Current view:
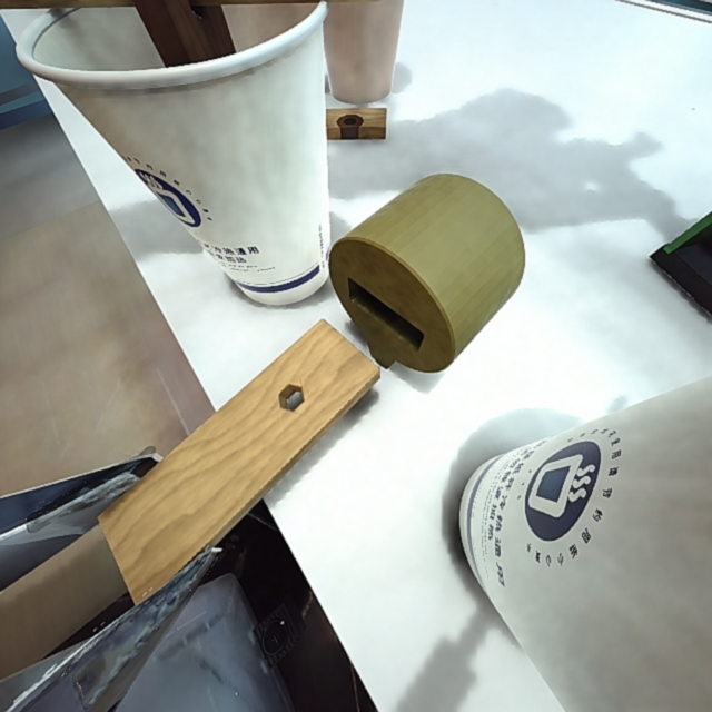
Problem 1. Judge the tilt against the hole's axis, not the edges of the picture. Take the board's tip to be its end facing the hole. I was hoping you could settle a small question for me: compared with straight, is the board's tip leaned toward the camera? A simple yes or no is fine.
Yes
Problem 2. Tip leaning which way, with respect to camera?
Toward the camera.
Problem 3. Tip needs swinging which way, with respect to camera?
Away from the camera.
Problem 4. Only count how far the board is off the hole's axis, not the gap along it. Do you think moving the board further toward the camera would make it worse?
No
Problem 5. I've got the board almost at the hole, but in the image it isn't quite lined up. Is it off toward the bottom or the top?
bottom
